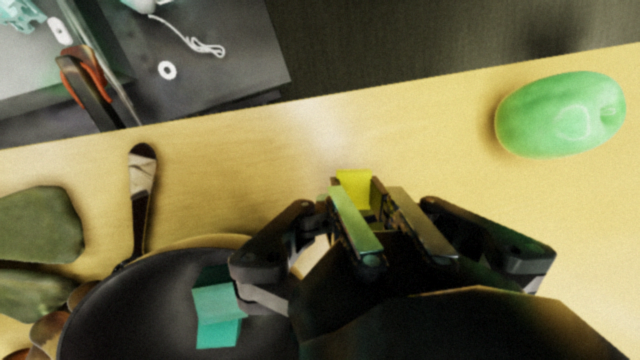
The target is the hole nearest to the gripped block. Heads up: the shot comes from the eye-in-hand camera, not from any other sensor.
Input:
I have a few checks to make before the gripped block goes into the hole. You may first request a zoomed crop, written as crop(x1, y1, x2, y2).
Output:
crop(280, 130, 410, 260)
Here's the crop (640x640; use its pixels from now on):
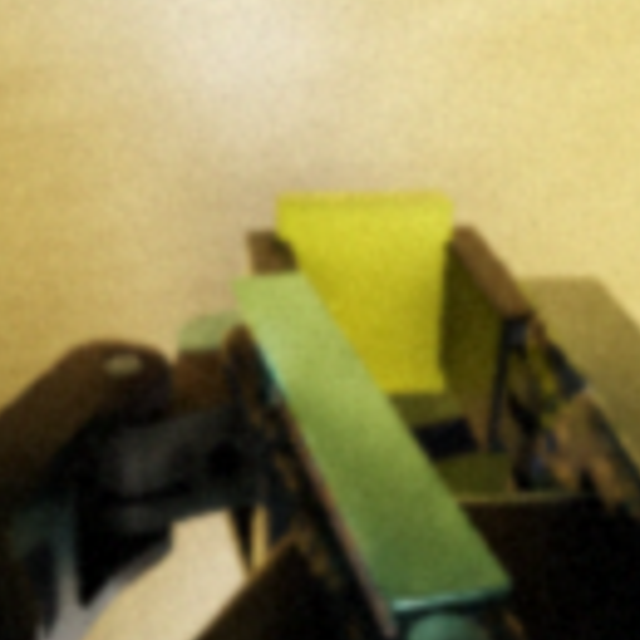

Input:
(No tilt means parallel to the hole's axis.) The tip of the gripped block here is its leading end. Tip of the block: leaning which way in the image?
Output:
Left

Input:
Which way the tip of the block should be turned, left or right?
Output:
It should be turned to the right.

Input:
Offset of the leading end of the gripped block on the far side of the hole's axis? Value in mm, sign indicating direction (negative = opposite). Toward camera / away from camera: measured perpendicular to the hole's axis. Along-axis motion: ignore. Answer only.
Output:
-3.1

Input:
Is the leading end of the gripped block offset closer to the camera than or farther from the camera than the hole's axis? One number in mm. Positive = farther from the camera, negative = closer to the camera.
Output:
-3.1

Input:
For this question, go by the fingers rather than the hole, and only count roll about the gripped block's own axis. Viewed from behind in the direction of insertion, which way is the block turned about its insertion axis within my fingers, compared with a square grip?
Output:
Clockwise

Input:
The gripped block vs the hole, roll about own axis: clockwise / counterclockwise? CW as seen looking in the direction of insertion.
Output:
clockwise
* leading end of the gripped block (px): (356, 382)
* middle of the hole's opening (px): (460, 435)
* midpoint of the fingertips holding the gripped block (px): (353, 282)
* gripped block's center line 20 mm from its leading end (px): (359, 269)
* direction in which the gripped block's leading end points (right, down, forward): [0.01, 0.98, 0.20]
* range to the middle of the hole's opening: 18.5 cm
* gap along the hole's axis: 13.5 mm
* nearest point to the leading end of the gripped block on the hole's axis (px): (451, 365)
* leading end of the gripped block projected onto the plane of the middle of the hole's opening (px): (367, 452)
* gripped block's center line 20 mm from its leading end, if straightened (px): (340, 273)
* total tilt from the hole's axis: 10°
